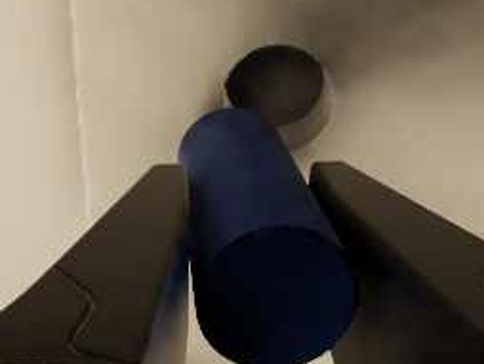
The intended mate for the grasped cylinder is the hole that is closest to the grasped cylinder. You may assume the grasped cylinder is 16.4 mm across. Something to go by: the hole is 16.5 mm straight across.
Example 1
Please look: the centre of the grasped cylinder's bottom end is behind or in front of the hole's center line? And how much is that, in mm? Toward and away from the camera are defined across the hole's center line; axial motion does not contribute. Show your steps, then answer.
Leading end at [231, 158], hole at [278, 99]
Gap along the axis ≈ 2.3 mm
Pushed straight in, it lands at [231, 154]
Its miss has a component of 50.9 px away from the viewer
Scale that way ≈ 6.23 px/mm
Offset = 50.9 / 6.23 = 8.2 mm
Answer: 8.2 mm behind

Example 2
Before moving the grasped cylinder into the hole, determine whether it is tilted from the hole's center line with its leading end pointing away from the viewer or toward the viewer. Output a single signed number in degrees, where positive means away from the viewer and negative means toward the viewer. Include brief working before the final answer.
If it were straight, the grasped cylinder would be seen about 19° from end-on
It's seen about 18° from end-on
Its rear end leans 19 - 18 = 1° toward the viewer, so its leading end points away from the viewer
Answer: 1

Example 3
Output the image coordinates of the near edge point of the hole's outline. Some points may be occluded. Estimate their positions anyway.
[274, 45]

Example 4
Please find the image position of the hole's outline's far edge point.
[281, 152]

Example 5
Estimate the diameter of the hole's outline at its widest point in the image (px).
110

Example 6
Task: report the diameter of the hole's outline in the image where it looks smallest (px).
105

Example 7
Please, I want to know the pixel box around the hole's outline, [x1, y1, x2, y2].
[223, 45, 332, 151]

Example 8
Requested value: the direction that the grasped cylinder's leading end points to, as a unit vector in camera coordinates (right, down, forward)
[-0.06, -0.12, 0.99]

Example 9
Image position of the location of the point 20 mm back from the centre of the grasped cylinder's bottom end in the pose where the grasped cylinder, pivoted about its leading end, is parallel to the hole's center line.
[230, 207]
